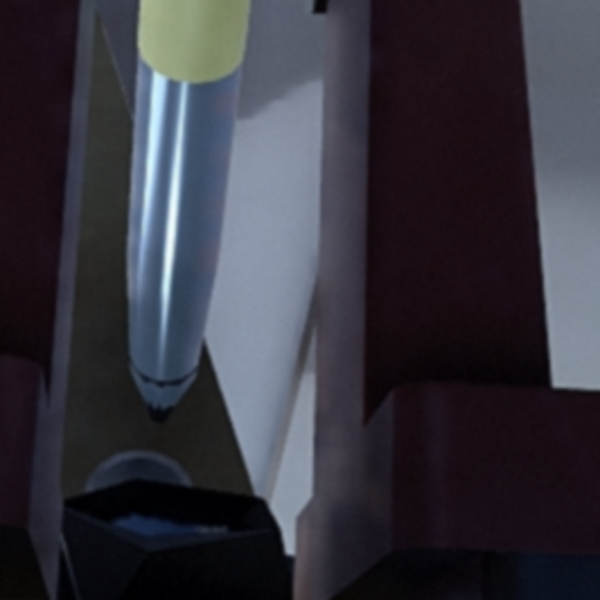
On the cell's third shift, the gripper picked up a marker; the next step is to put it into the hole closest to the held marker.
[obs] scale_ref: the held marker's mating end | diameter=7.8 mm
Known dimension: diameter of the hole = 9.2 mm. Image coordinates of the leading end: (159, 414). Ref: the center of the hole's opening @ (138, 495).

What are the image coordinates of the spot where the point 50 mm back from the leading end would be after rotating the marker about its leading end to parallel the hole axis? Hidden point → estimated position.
(158, 49)
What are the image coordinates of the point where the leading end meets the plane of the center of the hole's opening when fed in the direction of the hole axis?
(159, 431)
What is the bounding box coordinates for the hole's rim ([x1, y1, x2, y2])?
[92, 457, 185, 535]
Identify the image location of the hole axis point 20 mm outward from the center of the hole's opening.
(136, 373)
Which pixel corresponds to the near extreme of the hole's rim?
(139, 535)
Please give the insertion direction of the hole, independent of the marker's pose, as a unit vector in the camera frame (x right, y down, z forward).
[-0.04, 0.70, 0.71]
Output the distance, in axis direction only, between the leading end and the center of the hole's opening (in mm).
3.0 mm
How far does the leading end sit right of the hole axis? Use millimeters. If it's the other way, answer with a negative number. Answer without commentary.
2.2
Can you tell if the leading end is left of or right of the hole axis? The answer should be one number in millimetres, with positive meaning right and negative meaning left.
2.2
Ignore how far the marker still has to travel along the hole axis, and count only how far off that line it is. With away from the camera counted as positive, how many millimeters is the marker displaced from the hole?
7.9 mm
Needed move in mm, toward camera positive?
7.9 mm
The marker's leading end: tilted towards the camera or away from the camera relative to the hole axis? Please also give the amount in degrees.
away, 1°
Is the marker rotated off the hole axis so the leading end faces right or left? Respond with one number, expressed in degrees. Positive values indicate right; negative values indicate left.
-3
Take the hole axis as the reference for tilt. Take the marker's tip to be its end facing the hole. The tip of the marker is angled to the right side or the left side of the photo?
It is angled to the left side.
